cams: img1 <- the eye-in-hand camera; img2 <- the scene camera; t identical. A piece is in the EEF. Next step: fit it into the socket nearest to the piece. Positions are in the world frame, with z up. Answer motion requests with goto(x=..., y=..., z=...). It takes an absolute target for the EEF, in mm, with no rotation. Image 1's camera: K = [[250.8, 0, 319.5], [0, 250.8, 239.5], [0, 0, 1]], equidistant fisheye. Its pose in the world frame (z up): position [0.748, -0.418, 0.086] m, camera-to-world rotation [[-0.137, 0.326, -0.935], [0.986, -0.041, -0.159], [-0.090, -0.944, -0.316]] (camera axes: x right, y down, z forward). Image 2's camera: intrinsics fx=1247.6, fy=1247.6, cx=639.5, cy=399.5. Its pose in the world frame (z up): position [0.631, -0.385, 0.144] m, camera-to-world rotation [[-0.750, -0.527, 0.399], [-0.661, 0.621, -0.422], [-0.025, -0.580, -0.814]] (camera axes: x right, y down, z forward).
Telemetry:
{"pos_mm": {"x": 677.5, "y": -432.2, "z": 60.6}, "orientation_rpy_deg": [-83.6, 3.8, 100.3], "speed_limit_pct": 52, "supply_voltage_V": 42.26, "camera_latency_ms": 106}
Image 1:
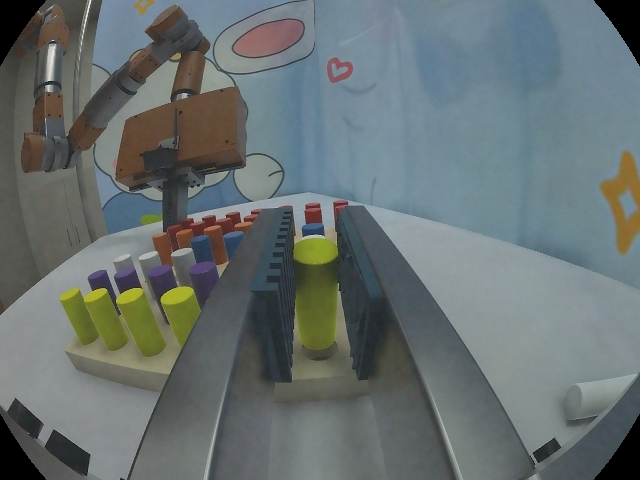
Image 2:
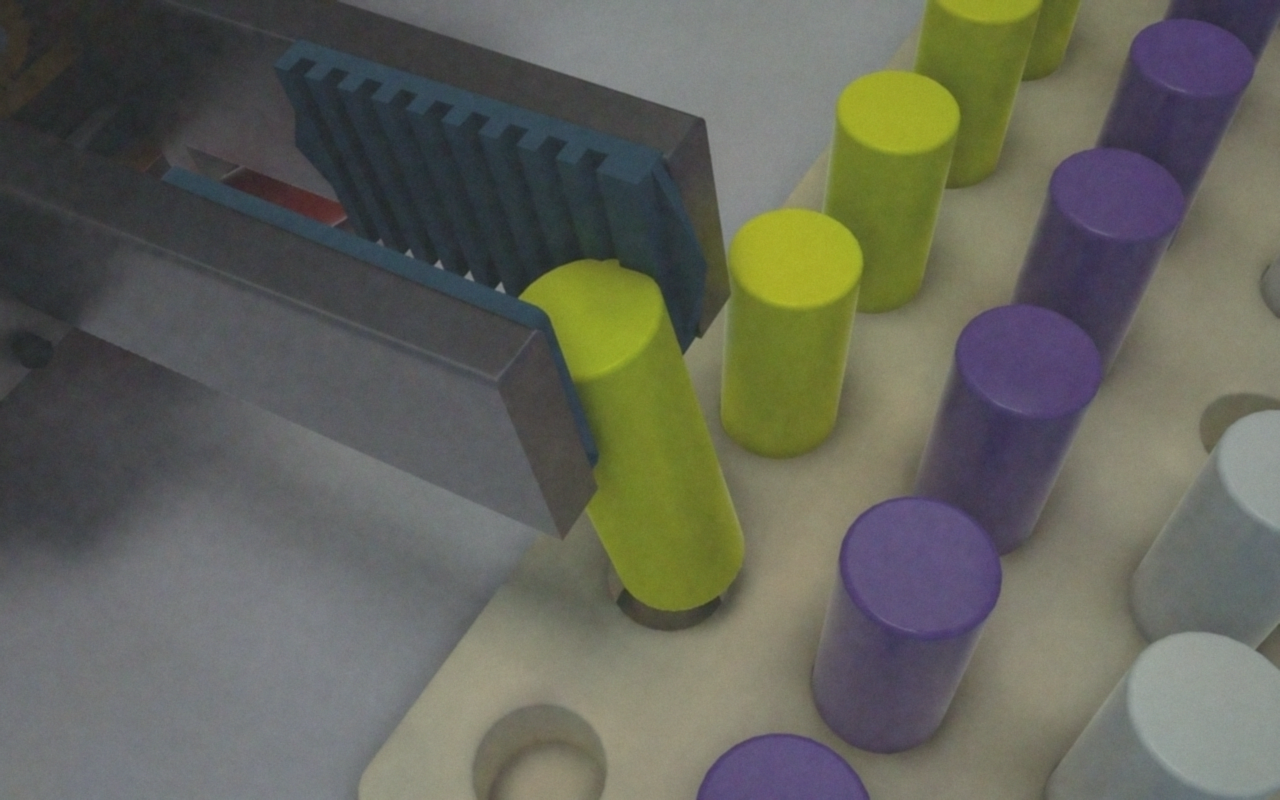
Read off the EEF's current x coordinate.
677.5 mm

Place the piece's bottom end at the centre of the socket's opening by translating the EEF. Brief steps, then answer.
Now at {"x": 677.5, "y": -432.2, "z": 60.6}
Move by {"x": 1.4, "y": 0.6, "z": -5.4}
x: 677.5 + 1.4 = 678.9
y: -432.2 + 0.6 = -431.6
z: 60.6 - 5.4 = 55.2
Answer: goto(x=678.9, y=-431.6, z=55.2)
